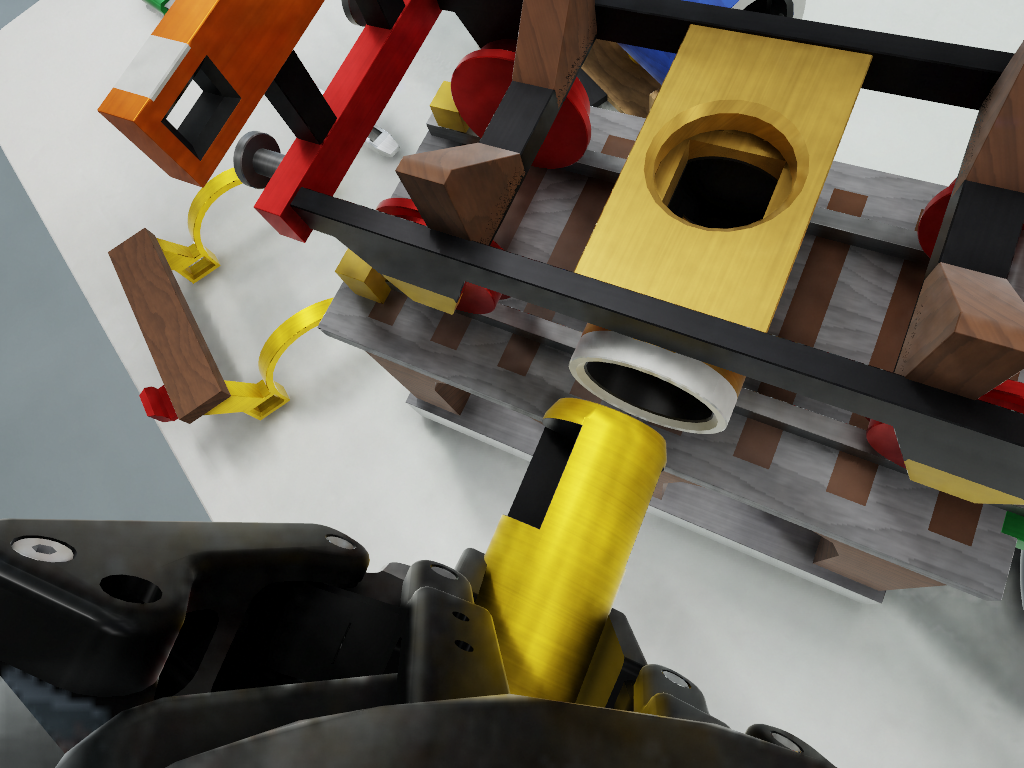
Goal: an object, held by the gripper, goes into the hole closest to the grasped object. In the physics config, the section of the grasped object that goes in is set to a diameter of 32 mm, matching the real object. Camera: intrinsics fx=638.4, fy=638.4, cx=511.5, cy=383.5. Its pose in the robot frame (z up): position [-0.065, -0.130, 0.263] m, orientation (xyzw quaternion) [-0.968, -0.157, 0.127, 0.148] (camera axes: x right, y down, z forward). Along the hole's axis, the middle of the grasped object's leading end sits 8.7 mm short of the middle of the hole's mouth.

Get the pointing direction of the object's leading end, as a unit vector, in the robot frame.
[0.06, 1.00, 0.02]
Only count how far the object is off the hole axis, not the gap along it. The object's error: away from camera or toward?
Away from the camera.
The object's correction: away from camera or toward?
Toward the camera.
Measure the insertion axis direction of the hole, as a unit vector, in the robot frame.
[0.08, 1.00, 0.02]
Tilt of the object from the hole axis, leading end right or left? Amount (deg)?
left, 1.2°
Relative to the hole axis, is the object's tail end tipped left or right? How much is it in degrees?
right, 1.2°
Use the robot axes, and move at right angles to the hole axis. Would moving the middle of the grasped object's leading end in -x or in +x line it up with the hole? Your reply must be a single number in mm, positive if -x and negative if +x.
-5
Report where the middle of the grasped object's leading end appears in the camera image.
(611, 422)
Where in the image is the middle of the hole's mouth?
(644, 396)
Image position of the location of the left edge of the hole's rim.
(579, 369)
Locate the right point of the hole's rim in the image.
(713, 424)
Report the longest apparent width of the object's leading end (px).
120 px
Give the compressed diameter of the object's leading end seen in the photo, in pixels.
26 px
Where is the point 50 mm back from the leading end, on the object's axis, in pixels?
(533, 615)
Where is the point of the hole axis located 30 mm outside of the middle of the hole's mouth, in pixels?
(597, 508)
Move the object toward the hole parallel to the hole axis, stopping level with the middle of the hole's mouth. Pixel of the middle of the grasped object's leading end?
(624, 391)
